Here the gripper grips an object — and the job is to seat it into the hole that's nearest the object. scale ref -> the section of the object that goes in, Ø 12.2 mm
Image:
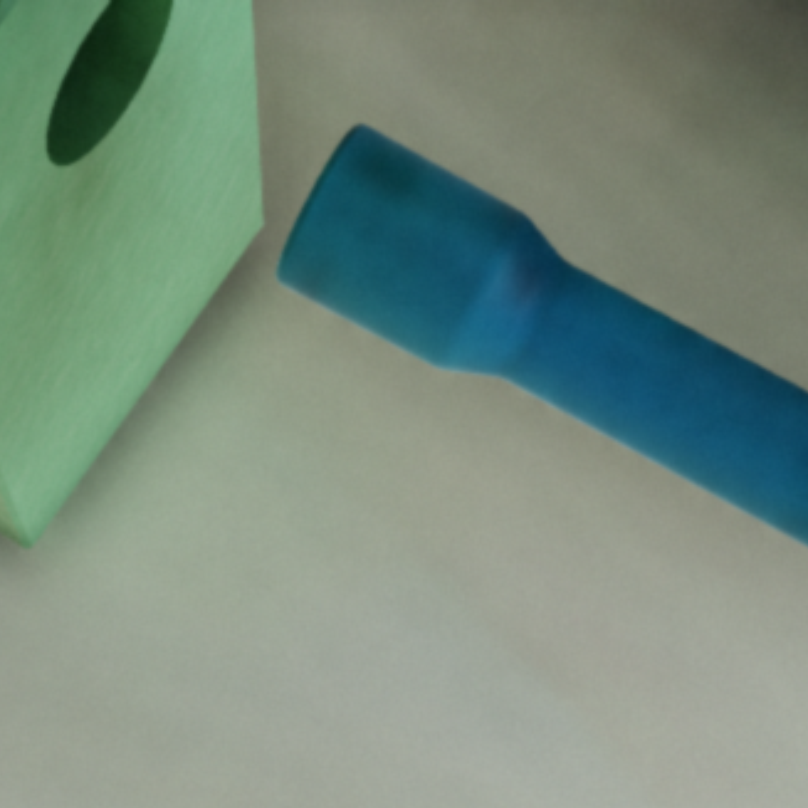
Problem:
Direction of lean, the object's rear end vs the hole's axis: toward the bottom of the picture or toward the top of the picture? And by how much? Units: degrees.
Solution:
3° up
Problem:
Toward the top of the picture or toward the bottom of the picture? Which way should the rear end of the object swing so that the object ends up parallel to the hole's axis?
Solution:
Down
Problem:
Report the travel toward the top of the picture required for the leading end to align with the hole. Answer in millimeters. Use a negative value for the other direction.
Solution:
0.3
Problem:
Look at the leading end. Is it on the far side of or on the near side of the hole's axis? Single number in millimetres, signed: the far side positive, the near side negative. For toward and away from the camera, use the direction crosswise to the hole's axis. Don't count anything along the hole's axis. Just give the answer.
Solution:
1.6
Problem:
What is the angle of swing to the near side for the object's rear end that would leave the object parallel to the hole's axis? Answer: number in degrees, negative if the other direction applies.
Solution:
7
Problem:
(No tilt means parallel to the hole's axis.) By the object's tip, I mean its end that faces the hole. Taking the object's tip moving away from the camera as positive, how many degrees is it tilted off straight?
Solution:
-7°
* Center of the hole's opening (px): (111, 68)
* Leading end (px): (314, 200)
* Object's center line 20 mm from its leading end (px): (572, 343)
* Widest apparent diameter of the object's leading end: 181 px
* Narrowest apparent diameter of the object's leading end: 18 px
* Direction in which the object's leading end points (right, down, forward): [-0.88, -0.48, -0.02]
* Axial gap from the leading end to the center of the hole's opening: 16.4 mm
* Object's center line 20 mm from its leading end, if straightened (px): (563, 355)
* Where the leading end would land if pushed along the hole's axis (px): (115, 76)
